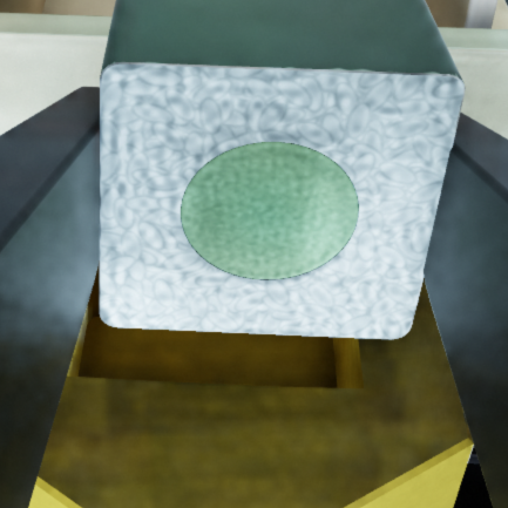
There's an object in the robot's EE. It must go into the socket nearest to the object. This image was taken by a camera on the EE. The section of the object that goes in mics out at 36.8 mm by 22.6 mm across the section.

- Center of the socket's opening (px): [209, 299]
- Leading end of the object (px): [251, 269]
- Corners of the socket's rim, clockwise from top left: [80, 222], [345, 234], [364, 391], [49, 375]
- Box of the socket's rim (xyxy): [49, 222, 364, 391]
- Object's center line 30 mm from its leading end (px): [268, 70]
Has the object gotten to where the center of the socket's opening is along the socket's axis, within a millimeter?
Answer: No
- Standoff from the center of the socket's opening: 12.1 mm
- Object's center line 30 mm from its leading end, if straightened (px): [263, 87]
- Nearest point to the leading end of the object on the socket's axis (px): [211, 239]
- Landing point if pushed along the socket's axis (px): [247, 329]
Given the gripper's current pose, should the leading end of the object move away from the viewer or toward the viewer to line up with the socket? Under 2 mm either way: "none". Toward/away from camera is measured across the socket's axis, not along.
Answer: Away
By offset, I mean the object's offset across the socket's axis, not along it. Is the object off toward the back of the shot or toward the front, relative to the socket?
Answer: Toward the front
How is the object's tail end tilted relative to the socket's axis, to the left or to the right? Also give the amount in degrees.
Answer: Right, 1 deg
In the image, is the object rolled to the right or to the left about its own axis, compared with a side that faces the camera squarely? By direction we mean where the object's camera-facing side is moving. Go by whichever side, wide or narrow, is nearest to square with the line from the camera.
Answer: Right
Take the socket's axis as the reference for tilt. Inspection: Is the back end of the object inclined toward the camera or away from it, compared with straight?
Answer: The back end is inclined 7° away from the camera.
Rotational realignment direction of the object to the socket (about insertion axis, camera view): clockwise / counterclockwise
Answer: clockwise
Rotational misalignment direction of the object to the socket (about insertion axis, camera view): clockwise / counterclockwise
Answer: counterclockwise
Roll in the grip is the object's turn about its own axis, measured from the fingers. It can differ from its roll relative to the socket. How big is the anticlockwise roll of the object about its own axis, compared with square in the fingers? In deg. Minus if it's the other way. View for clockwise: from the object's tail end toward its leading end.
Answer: 1
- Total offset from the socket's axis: 7.1 mm
